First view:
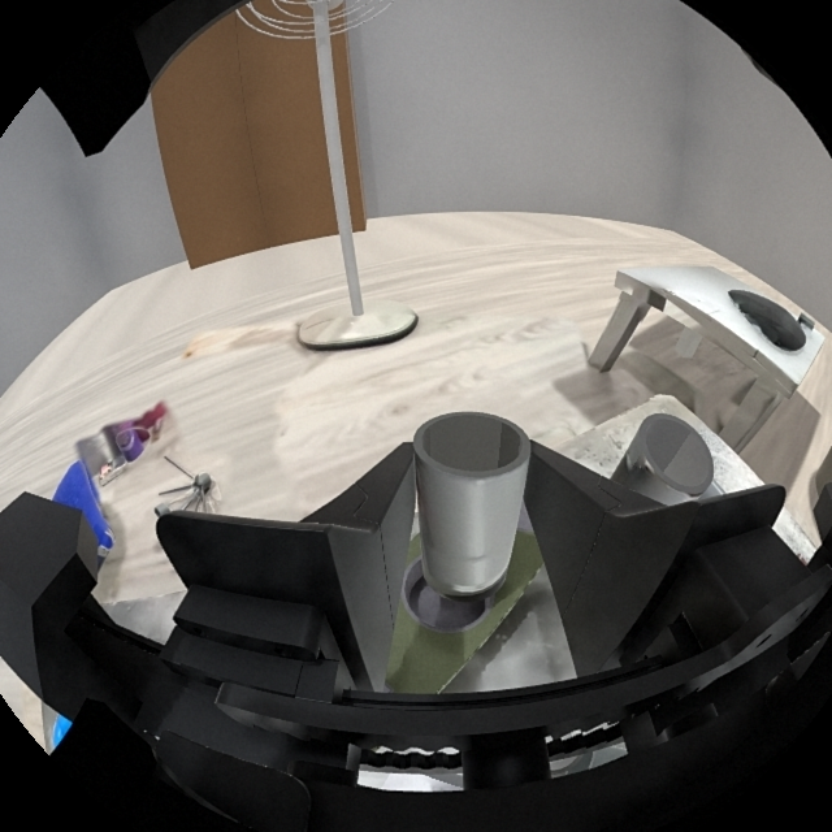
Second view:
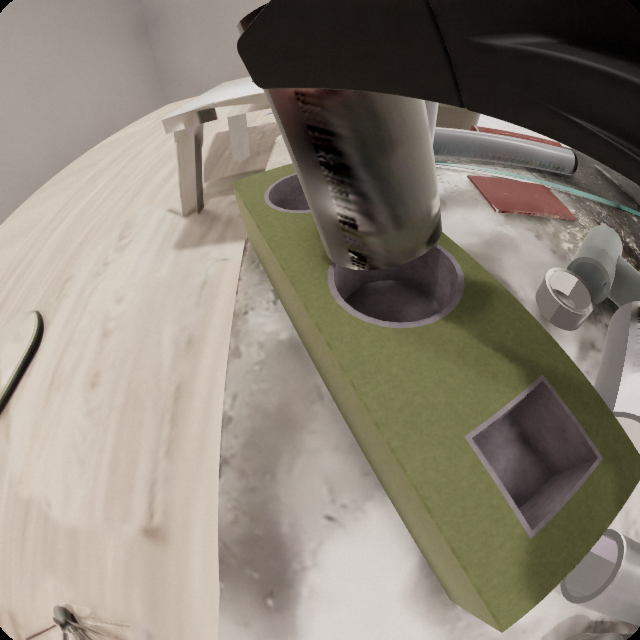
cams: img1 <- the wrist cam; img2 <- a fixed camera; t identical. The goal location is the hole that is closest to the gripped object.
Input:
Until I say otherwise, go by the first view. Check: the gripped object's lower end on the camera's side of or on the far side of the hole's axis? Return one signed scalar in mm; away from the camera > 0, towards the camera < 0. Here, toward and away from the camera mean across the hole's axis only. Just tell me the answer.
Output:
7
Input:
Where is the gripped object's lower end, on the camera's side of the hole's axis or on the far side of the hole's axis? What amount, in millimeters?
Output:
far side, 7 mm
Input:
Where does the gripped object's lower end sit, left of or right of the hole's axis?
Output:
right
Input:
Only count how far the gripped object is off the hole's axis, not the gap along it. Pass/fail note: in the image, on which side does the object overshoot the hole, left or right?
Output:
Right
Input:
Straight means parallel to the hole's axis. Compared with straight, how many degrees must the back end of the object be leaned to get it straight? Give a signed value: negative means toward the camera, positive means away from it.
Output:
-13°
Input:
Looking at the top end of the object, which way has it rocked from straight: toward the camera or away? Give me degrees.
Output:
Away from the camera, 13°
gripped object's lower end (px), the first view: (464, 567)
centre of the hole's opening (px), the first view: (447, 589)
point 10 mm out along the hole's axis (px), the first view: (448, 581)
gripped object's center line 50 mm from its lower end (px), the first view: (470, 473)
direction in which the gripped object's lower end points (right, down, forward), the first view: [0.06, 0.87, 0.49]
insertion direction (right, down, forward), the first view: [0.06, 0.73, 0.68]
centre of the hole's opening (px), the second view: (397, 272)
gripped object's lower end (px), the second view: (382, 232)
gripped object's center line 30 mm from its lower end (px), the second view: (357, 130)
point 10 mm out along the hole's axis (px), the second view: (400, 244)
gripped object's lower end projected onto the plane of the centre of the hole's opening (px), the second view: (381, 253)
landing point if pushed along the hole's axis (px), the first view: (463, 574)
